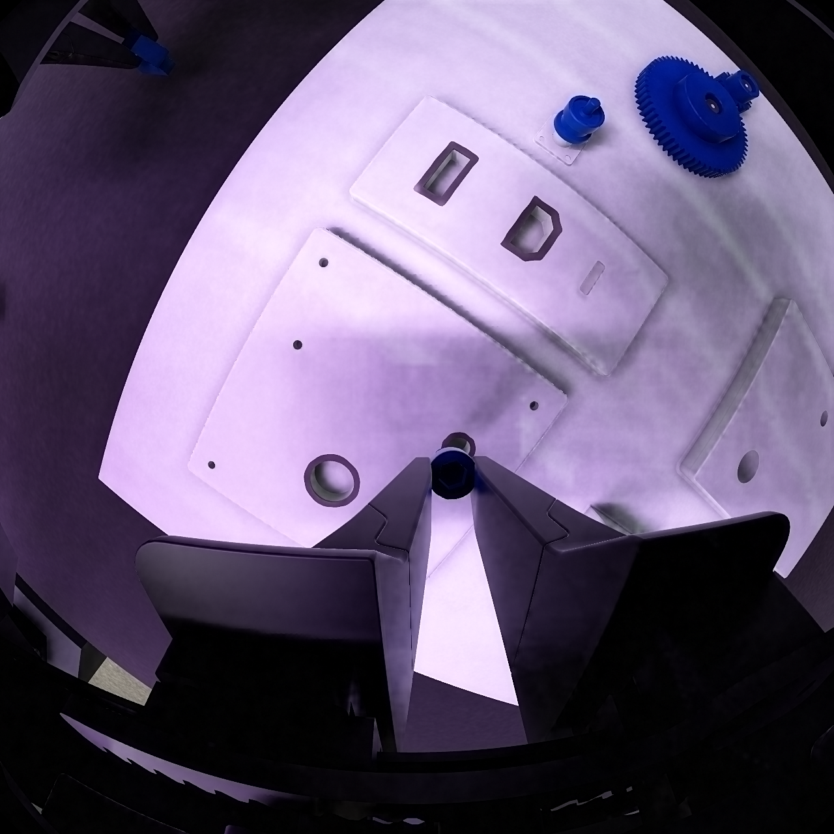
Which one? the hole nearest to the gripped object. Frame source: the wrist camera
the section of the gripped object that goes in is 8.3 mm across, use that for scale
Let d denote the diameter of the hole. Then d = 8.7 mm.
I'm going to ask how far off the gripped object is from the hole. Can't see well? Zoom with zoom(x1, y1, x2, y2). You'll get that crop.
zoom(370, 390, 500, 520)
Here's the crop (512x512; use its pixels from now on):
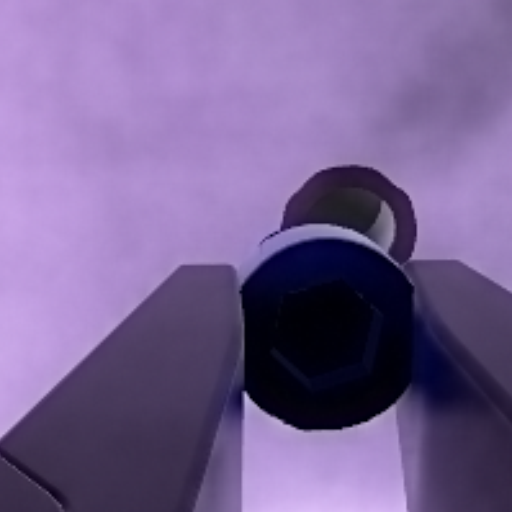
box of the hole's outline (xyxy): [301, 187, 396, 277]
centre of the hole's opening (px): [348, 232]
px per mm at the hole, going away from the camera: 10.2
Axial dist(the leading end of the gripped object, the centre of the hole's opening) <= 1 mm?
no
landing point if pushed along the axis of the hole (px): [283, 217]
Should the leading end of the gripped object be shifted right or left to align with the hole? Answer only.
right
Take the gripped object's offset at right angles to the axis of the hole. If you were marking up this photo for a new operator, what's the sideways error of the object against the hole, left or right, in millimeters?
Left, 5.4 mm
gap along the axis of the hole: 15.3 mm
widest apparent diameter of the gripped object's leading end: 102 px
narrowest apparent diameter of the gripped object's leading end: 98 px
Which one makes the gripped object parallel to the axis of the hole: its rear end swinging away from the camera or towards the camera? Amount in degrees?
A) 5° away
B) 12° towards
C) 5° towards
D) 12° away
D
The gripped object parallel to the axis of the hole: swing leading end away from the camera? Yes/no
no
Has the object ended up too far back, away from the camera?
No
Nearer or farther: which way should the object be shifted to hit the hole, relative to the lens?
Farther
